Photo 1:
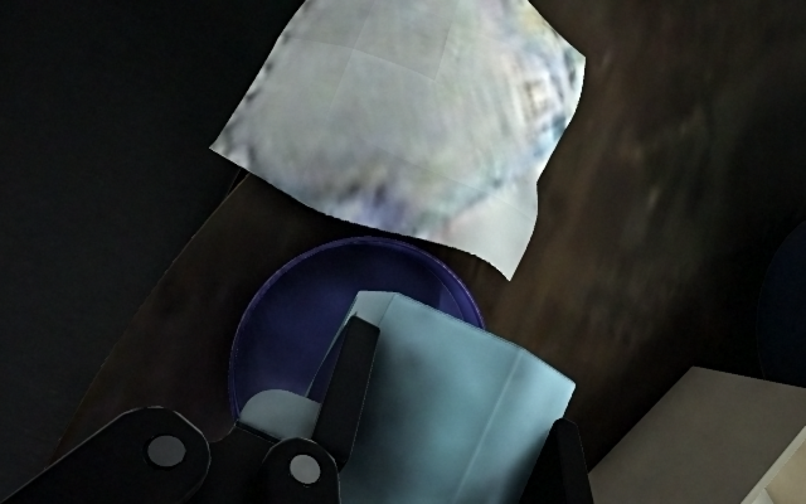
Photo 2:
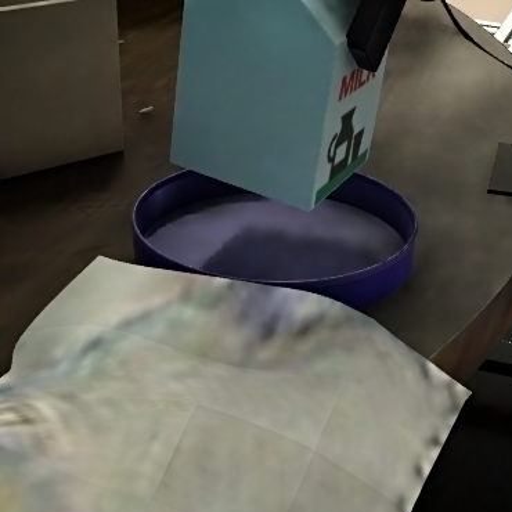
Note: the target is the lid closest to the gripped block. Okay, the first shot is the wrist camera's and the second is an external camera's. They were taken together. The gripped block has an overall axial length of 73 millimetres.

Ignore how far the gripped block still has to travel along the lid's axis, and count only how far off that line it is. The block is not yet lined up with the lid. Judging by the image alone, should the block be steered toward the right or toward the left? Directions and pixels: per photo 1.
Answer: Toward the left

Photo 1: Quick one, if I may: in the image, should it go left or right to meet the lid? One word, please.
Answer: left

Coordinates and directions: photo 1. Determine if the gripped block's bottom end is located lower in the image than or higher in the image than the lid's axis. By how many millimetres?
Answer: lower, 4.2 mm

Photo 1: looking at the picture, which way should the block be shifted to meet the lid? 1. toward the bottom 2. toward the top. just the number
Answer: 2

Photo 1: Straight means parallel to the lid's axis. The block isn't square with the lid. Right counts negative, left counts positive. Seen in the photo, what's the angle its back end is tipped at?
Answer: 8°

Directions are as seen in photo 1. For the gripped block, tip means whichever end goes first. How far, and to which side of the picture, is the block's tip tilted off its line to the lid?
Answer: 8° to the right

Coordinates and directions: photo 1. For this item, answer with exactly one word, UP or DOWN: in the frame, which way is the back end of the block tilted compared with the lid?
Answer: UP

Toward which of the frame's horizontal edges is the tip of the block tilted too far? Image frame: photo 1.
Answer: Toward the bottom edge
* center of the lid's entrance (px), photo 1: [370, 371]
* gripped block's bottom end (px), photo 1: [390, 394]
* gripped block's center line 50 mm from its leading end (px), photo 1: [428, 434]
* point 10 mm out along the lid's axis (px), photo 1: [378, 377]
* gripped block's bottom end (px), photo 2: [273, 161]
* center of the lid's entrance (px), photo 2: [277, 214]
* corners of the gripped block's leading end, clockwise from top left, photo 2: [168, 163], [239, 115], [368, 160], [310, 214]
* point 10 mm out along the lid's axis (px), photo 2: [278, 187]
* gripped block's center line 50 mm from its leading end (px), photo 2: [297, 18]
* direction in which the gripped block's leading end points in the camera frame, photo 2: [-0.26, 0.84, 0.48]
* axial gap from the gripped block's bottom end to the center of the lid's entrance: 17.3 mm
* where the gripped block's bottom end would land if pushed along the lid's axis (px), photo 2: [272, 208]
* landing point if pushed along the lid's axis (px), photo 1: [375, 383]
